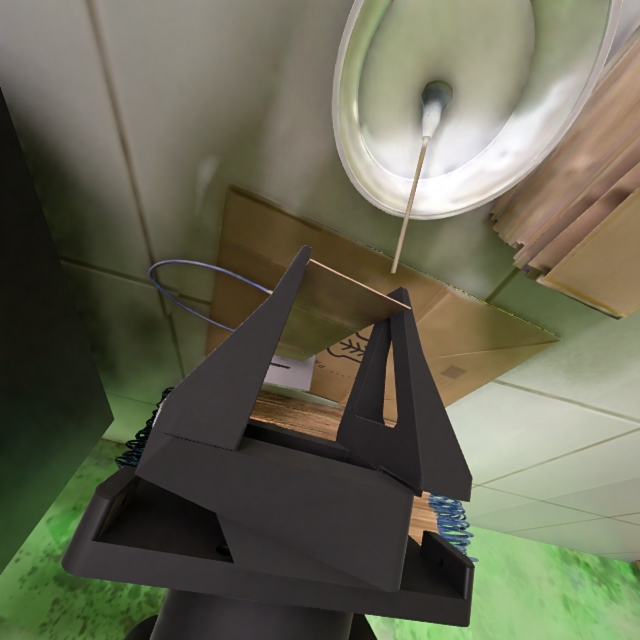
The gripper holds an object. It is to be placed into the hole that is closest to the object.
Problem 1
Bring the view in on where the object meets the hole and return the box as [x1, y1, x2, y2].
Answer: [200, 280, 350, 430]
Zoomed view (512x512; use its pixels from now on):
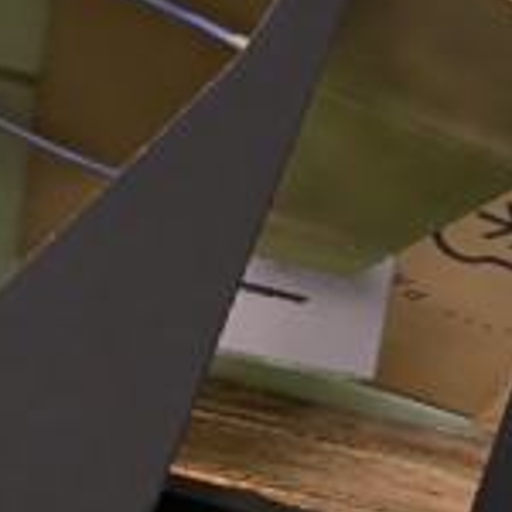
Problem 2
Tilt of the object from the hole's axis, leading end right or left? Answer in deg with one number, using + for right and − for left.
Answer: -4.3
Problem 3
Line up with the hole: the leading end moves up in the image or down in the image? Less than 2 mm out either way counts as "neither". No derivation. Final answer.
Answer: Down
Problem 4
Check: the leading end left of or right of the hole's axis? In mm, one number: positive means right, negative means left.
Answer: 12.3
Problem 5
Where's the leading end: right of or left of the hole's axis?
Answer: Right
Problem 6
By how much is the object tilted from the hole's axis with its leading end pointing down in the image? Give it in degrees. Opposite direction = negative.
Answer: 2.7
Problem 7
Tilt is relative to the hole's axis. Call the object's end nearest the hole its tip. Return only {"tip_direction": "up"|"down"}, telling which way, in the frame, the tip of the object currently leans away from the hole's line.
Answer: {"tip_direction": "down"}
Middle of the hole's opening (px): [224, 280]
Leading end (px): [273, 259]
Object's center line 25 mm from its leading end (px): [293, 241]
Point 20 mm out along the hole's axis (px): [230, 271]
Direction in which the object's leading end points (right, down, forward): [-0.34, 0.30, 0.89]
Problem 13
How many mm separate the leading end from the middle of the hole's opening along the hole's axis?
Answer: Hard to tell from nearly end-on: about 1 to 27 mm. A side view would settle it.
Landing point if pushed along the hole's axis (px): [270, 262]
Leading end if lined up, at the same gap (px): [226, 277]
